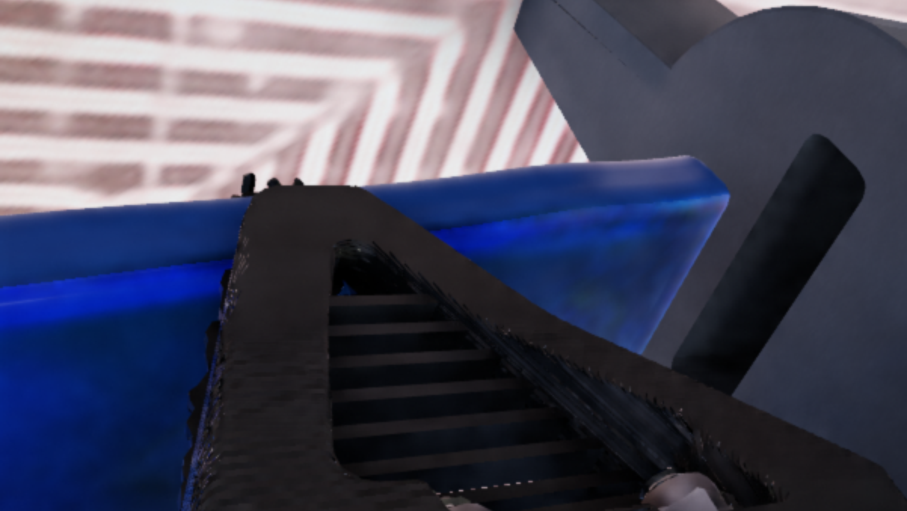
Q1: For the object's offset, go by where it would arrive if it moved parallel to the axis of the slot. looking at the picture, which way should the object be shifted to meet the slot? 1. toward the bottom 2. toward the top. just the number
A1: 2

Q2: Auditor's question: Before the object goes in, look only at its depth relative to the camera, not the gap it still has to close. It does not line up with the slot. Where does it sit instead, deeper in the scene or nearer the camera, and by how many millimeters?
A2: Deeper in the scene, 2.8 mm

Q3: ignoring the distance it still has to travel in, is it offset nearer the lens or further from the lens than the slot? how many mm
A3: further from the lens, 2.8 mm

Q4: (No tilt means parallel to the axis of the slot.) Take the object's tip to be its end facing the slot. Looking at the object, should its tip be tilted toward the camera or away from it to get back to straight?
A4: toward

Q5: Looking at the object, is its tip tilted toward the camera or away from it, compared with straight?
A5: away

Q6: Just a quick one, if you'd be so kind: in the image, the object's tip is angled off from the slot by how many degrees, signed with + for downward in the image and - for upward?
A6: -7°
